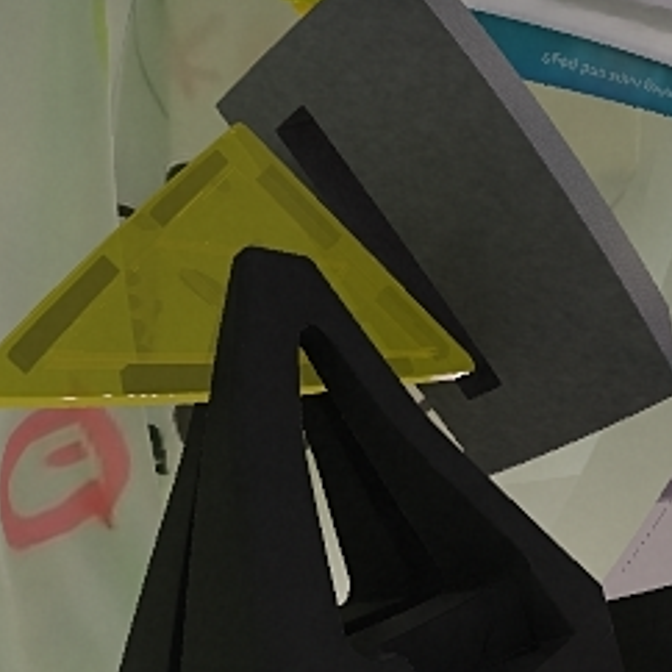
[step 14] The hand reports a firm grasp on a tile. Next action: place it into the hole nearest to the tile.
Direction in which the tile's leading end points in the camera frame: [0.28, -0.54, 0.79]
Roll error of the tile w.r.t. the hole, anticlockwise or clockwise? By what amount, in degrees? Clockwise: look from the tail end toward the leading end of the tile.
0 deg
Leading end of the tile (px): (357, 255)
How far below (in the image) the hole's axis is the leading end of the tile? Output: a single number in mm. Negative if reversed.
-3
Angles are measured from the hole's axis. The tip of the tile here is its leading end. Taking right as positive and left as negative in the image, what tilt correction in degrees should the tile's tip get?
6°
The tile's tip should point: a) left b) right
b
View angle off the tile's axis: 38 deg
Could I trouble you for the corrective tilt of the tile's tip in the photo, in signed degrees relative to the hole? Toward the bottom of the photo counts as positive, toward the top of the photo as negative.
+15°
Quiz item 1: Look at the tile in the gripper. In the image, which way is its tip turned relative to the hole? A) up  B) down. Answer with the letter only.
A
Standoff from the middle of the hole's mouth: 9 mm
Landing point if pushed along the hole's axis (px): (374, 241)
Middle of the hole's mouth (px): (389, 257)
